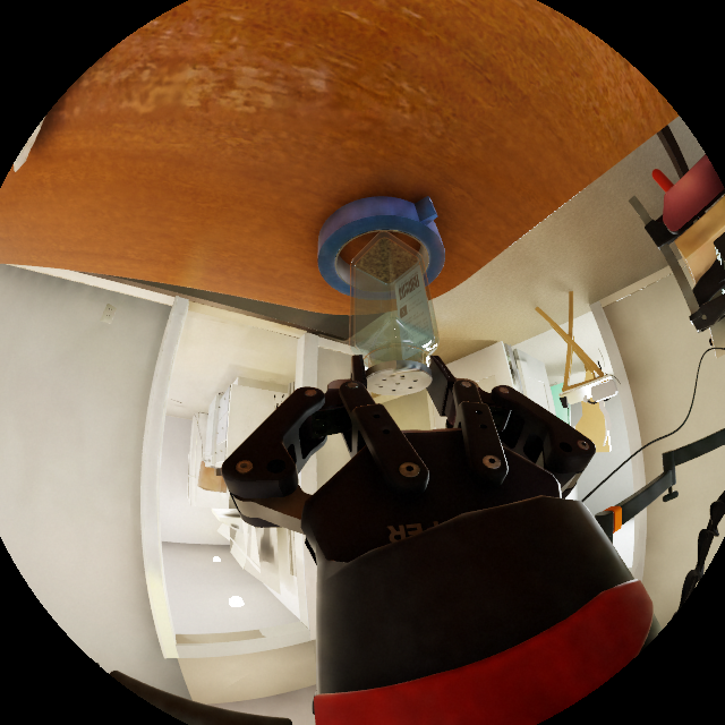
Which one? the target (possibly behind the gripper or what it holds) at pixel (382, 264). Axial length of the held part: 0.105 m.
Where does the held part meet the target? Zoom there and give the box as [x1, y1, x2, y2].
[190, 170, 490, 470]
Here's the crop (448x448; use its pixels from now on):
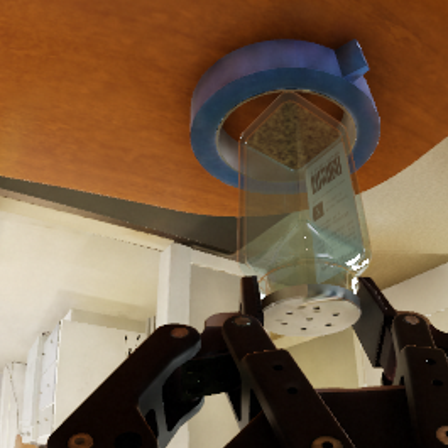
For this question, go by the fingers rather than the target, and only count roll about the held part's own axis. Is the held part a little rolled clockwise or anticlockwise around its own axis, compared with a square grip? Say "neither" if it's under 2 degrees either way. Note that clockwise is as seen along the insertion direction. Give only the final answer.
clockwise
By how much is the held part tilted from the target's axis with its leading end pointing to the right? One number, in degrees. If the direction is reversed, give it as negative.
1
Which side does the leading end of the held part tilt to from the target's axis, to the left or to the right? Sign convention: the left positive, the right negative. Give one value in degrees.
-1
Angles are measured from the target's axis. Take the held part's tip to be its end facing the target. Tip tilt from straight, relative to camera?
5° away from the camera.
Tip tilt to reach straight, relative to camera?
5° toward the camera.
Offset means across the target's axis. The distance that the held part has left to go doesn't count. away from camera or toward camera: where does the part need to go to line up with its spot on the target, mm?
away from camera, 17.2 mm
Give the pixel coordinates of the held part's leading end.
(292, 130)
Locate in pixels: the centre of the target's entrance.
(286, 141)
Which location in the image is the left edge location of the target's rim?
(219, 150)
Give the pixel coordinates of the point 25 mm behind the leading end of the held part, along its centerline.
(295, 164)
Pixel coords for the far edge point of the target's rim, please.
(291, 181)
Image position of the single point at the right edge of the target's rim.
(354, 135)
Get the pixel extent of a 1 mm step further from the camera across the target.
1.2
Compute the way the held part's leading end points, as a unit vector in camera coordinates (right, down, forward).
[-0.01, -0.89, 0.46]
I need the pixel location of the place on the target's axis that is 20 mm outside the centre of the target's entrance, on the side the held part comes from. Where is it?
(289, 168)
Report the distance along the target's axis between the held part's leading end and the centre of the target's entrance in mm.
8.4 mm
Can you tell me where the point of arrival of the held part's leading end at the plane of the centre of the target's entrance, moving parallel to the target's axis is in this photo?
(290, 119)
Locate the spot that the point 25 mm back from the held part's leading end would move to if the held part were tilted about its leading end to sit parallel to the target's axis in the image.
(297, 167)
